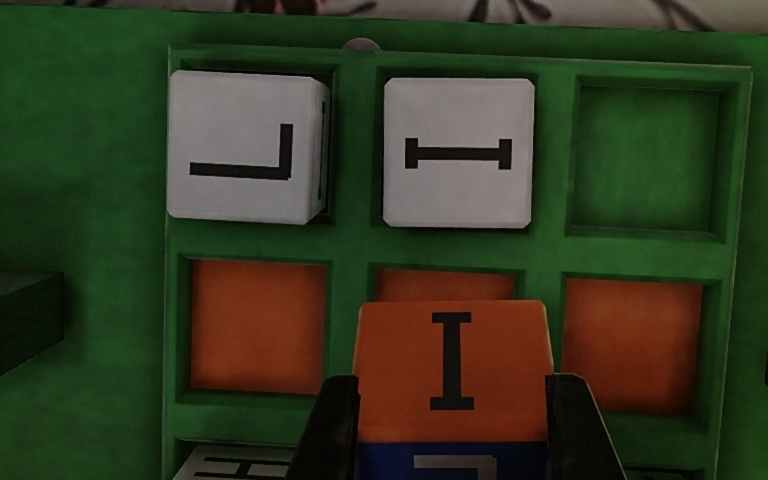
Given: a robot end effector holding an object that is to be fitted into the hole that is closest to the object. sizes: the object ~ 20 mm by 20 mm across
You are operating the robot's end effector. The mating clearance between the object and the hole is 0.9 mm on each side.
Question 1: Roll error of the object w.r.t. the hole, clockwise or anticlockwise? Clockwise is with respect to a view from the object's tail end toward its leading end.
anticlockwise
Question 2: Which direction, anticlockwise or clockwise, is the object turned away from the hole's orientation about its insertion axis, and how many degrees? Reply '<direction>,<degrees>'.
anticlockwise,5
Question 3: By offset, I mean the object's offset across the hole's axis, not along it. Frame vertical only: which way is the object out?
Toward the top
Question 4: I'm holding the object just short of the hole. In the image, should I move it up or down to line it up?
down
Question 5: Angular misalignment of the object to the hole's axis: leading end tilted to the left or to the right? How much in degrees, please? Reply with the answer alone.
right, 1°
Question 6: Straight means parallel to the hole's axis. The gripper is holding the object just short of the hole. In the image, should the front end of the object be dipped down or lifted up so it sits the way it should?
down
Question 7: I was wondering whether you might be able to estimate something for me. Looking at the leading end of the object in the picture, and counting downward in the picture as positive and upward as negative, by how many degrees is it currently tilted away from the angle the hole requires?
-28°
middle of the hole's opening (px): (442, 342)
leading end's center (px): (453, 363)
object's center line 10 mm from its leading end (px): (453, 428)
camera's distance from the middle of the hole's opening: 14.1 cm
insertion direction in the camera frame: [0.04, -0.12, 0.99]
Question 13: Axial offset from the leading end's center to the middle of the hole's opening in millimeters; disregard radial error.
Can't tell exactly from nearly end-on: probably 25 to 40 mm. A look from the side would help.
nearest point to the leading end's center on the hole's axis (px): (449, 414)
